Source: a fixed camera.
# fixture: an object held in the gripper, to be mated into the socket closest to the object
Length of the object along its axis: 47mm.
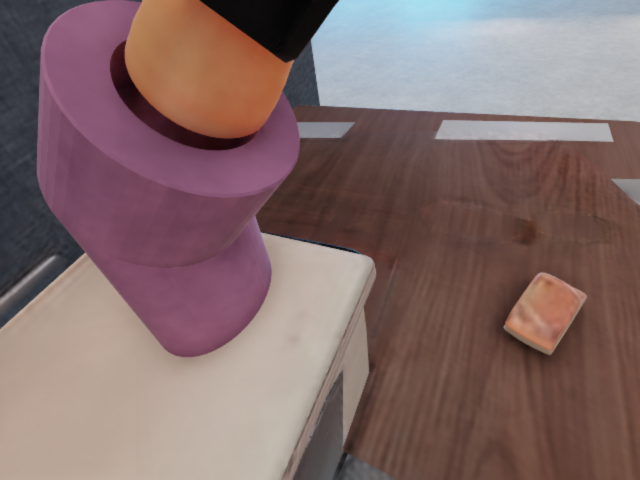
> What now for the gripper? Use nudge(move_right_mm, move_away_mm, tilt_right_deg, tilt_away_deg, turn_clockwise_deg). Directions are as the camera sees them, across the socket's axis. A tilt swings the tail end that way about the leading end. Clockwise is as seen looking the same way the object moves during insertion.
nudge(-1.2, -2.0, -1, 0, 0)
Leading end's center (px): [203, 84]
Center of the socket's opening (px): [194, 91]
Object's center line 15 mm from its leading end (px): [225, 34]
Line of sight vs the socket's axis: 52°
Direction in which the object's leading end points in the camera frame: [-0.55, 0.46, 0.69]
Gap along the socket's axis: 2 mm
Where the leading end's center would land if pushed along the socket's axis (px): [200, 89]
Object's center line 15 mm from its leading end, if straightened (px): [224, 34]
